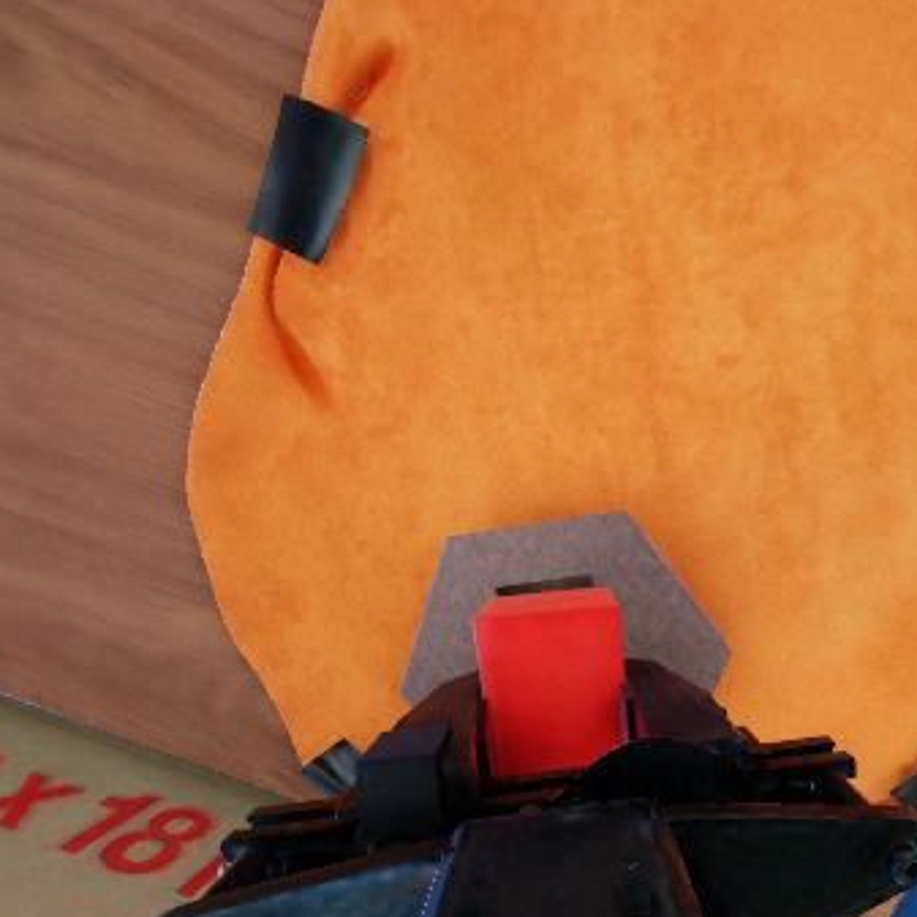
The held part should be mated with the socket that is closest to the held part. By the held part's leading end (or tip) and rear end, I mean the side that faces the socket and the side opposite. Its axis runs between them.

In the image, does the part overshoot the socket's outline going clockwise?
Yes.

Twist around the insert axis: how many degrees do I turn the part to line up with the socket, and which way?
3.9°, counterclockwise

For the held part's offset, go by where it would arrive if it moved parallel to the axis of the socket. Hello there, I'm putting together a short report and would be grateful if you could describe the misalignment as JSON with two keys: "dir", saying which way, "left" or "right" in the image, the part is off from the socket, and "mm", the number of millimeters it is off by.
{"dir": "right", "mm": 5.8}

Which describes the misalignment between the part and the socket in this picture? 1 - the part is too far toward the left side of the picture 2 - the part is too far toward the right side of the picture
2

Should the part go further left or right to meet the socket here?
left

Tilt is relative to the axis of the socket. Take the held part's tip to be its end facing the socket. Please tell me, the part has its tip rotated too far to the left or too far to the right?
Too far to the left.
